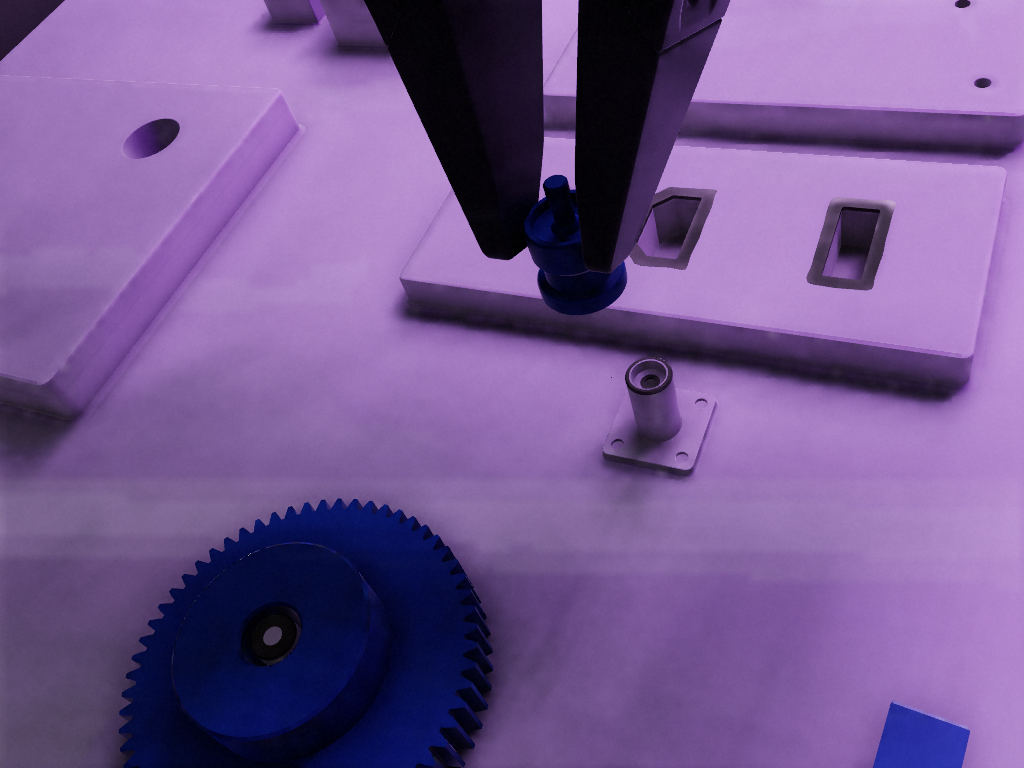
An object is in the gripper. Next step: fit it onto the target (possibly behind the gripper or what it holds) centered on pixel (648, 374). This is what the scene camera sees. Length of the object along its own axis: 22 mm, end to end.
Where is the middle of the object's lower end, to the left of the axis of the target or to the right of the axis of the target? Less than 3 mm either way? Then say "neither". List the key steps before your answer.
Lower end at (584, 285), target at (648, 374)
Gap along the axis ≈ 19.3 mm
Pushed straight on, it lands at (604, 358)
Its miss has a component of 39.3 px to the left
Scale that way ≈ 5.67 px/mm
Offset = 39.3 / 5.67 = 6.9 mm
Answer: Left
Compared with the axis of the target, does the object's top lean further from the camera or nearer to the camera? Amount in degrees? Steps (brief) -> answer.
If it were straight, the object would be seen about 45° from end-on
It's seen about 46° from end-on
Its top leans 46 - 45 = 1° further from the camera, so its lower end points nearer to the camera
Answer: 1 deg further
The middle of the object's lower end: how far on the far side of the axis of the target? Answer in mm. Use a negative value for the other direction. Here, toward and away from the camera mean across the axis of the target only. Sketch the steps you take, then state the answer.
Lower end at (584, 285), target at (648, 374)
Gap along the axis ≈ 19.3 mm
Pushed straight on, it lands at (604, 358)
Its miss has a component of 25.3 px further from the camera
Scale that way ≈ 4.31 px/mm
Offset = 25.3 / 4.31 = 5.9 mm
Answer: 5.9
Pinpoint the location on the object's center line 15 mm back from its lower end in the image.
(564, 217)
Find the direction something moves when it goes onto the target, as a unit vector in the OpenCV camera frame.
[0.24, 0.61, 0.75]
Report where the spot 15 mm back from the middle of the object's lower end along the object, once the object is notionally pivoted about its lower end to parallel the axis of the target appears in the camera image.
(566, 218)
